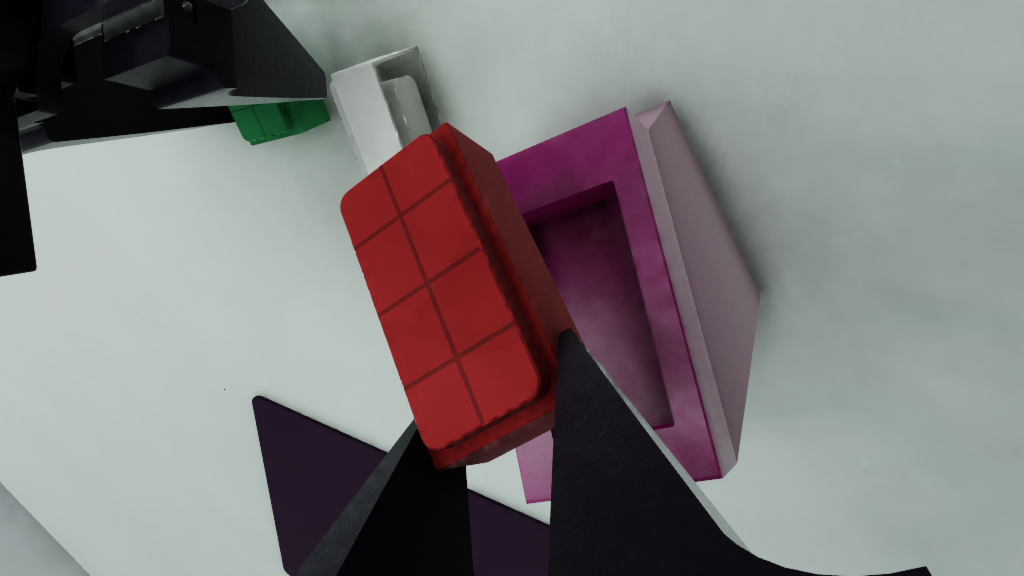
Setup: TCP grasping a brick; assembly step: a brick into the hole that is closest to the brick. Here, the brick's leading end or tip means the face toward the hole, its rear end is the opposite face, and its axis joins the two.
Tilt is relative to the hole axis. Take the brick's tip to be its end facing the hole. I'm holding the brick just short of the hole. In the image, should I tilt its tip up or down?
Up

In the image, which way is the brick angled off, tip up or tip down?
Tip down

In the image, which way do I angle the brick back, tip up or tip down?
Tip up

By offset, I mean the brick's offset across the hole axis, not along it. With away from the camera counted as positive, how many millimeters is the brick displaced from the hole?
8.7 mm

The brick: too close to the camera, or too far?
Too far

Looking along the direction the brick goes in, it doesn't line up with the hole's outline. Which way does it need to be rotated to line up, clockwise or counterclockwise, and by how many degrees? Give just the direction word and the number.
clockwise 15

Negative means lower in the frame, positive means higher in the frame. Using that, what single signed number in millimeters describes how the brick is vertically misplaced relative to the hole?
+0.8 mm

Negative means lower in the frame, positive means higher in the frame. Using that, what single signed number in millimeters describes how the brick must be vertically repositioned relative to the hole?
-0.8 mm

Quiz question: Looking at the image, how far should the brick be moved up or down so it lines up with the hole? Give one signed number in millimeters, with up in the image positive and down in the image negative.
-0.8 mm
